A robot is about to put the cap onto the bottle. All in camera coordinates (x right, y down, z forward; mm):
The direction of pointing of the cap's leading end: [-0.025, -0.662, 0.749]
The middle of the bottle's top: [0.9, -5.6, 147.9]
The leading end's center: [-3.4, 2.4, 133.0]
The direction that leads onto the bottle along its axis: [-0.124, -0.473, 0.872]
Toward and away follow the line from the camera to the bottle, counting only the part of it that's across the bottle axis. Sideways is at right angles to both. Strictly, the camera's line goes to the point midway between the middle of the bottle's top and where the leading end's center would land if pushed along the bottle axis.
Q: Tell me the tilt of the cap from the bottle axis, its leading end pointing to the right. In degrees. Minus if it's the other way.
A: 8
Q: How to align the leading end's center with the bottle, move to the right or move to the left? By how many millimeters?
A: 6 mm right
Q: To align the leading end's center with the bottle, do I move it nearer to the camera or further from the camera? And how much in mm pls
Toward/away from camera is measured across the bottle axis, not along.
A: 1 mm further
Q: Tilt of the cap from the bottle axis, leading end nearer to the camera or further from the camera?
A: Nearer
